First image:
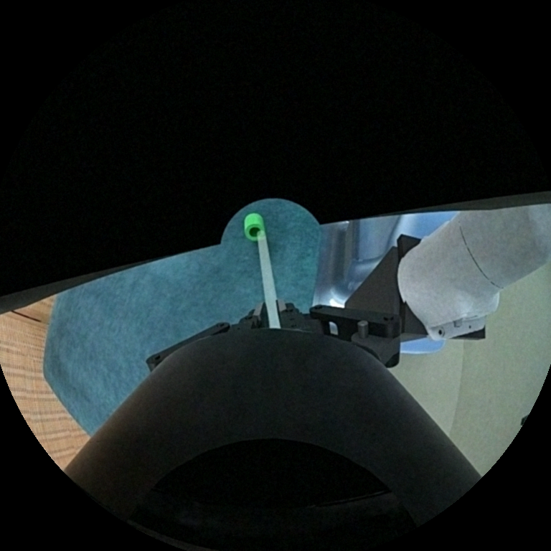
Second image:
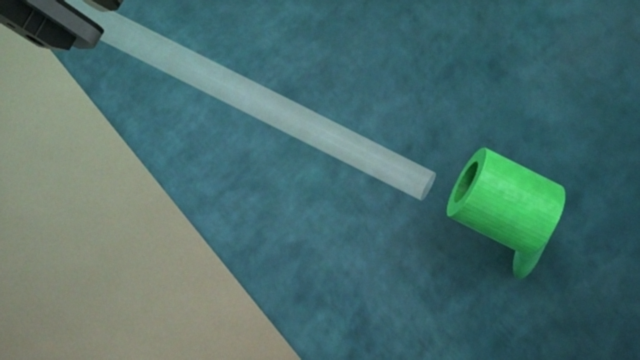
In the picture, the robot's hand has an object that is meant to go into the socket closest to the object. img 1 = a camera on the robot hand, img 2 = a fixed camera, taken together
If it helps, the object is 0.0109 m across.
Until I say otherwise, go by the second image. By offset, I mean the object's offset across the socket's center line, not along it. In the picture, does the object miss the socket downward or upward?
It misses downward in the picture.
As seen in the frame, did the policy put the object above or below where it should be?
Below
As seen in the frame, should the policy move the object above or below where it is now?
Above
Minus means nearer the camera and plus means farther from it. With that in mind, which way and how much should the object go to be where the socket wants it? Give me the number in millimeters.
+5.1 mm
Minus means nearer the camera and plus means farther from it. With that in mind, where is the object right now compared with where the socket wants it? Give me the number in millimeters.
-5.1 mm
